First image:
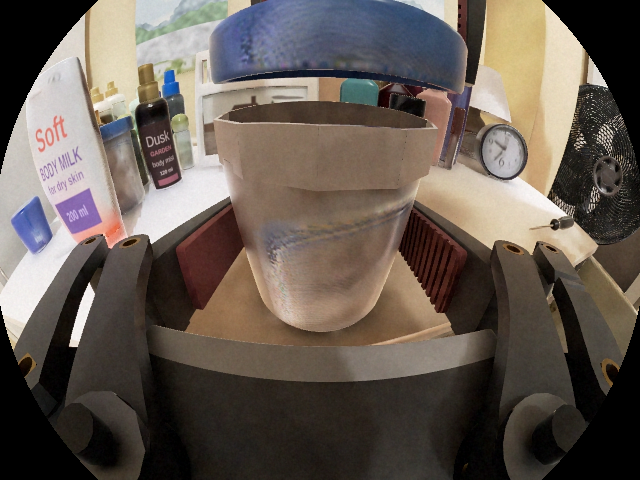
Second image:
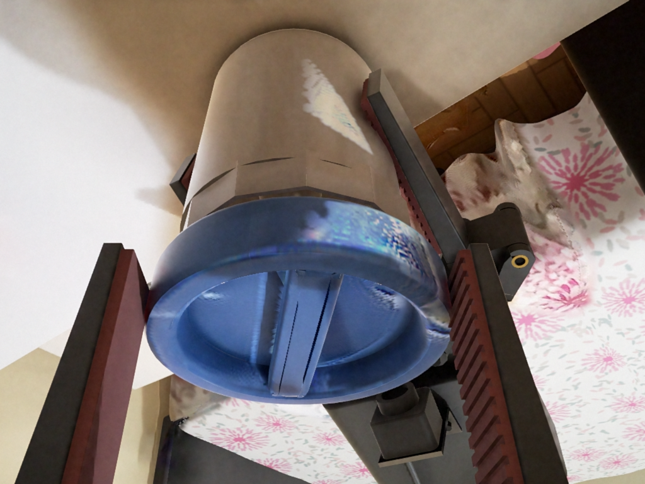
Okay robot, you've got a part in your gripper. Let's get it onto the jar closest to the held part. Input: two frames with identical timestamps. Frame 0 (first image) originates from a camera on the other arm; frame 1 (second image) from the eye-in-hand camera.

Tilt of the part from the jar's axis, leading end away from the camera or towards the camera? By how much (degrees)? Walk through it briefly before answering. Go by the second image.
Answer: Leading end at (301, 293)
10 mm back along its center line: (301, 322)
If it were straight, that would be at (301, 321)
The difference has a component of 0.4 px away from the camera
At about 1.85 px/mm, that's 0.4 / 1.85 = 0.2 mm
Its rear end leans asin(0.2 / 10) = 1° that way, so its leading end points towards the camera
=> 1° towards
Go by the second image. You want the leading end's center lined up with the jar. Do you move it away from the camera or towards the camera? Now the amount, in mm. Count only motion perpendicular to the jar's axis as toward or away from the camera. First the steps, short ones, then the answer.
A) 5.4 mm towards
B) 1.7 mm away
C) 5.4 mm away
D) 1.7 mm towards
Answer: The second image: leading end at (301, 293), jar at (297, 272)
The first image: leading end at (337, 76), jar at (326, 107)
Let g be the gap along the axis, d the offset away from the second image's camera, and s the offset to the right in the second image
s ≈ 1.2 mm
In the second image it looks 6.4 mm out along the axis: 0.8 g + 0.61 d = 6.4
In the first image it looks 12.5 mm out along the axis: 1.0 g - 0.08 d - 0.05 s = 12.5
Solving: g = 12.1 mm, d = -5.4 mm
=> C
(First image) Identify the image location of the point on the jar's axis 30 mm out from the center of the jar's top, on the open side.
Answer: (328, 29)
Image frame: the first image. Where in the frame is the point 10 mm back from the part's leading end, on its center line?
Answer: (338, 51)
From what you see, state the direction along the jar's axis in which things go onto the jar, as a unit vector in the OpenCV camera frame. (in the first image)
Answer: [-0.02, 0.78, 0.63]
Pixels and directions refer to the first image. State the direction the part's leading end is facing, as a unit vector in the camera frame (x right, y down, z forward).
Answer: [-0.01, 0.76, 0.65]
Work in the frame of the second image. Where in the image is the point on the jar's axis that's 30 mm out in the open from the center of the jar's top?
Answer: (297, 355)
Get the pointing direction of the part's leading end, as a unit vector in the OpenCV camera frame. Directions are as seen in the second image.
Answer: [-0.02, -0.78, 0.63]
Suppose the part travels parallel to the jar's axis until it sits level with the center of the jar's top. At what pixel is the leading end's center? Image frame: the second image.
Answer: (301, 262)
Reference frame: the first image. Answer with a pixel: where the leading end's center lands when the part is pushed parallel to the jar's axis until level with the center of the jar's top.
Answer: (336, 107)
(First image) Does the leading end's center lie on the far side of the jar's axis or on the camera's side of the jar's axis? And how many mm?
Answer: 4.3 mm to the far side
